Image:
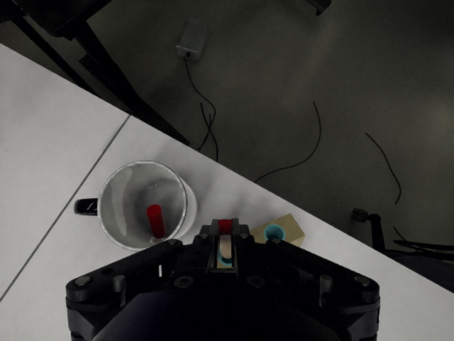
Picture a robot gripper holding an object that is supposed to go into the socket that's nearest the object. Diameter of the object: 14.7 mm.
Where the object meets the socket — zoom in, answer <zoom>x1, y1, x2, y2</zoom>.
<zoom>180, 190, 280, 290</zoom>
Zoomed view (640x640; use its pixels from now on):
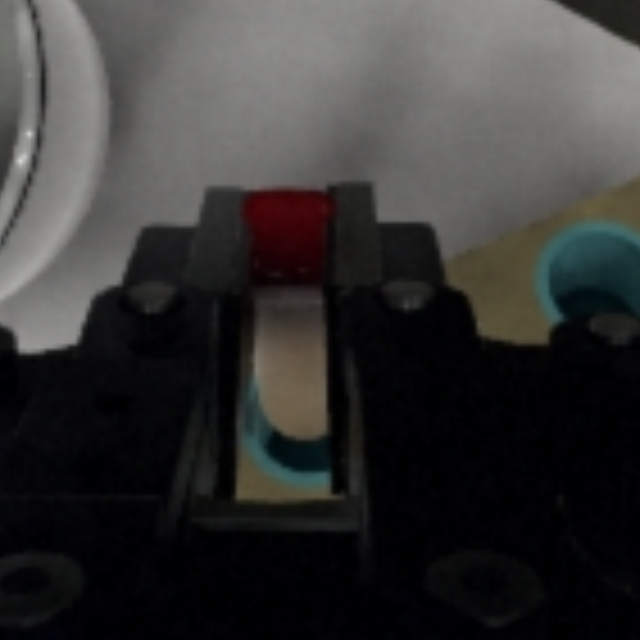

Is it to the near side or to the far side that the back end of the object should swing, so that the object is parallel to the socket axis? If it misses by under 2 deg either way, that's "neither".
Far side

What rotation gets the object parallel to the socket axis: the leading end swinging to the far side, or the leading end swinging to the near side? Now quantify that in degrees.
Near side, 9.1 deg

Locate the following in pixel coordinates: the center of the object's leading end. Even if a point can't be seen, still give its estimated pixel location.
[304, 391]

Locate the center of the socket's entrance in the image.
[310, 414]

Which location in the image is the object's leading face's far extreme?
[298, 344]

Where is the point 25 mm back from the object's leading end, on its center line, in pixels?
[301, 354]

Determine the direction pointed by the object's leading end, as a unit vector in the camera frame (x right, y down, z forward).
[0.03, 0.51, 0.86]

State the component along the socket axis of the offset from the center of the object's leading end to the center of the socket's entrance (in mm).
6 mm

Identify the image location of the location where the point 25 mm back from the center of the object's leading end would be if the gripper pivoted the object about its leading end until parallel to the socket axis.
[295, 328]
